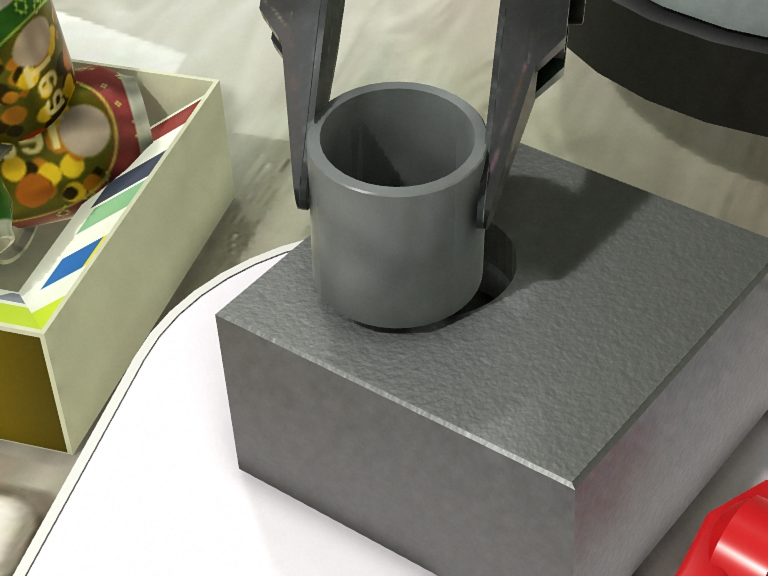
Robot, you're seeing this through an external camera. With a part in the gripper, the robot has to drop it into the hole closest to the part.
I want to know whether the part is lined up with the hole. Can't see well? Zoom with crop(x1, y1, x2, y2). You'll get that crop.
crop(220, 70, 580, 430)
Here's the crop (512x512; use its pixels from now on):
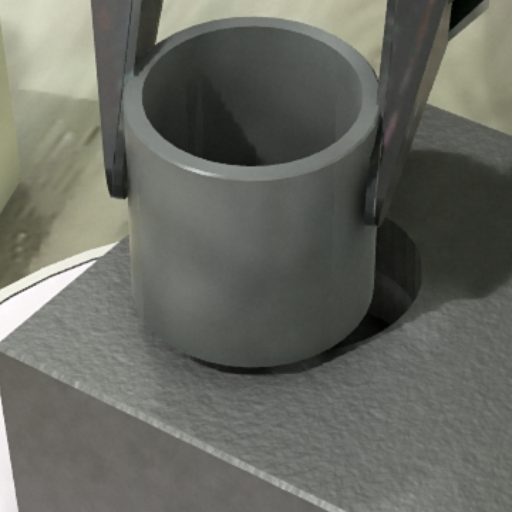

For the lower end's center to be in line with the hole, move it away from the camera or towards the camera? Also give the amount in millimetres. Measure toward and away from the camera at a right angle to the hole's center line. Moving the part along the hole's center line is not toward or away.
Away, 5 mm

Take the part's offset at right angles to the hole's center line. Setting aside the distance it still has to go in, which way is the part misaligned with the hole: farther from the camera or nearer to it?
Nearer

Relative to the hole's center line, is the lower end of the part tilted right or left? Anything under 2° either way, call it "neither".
Left

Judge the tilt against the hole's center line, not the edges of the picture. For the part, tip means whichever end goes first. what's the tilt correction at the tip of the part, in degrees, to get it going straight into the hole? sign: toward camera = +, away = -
+4°

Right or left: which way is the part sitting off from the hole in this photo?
left
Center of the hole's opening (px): (301,272)
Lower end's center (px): (252,283)
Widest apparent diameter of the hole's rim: 243 px
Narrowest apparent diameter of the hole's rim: 154 px
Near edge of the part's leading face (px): (256,369)
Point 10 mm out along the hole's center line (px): (298,216)
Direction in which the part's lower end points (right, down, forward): [0.01, 0.72, 0.69]
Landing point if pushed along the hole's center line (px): (253,300)
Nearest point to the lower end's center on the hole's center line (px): (300,254)
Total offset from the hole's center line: 9 mm
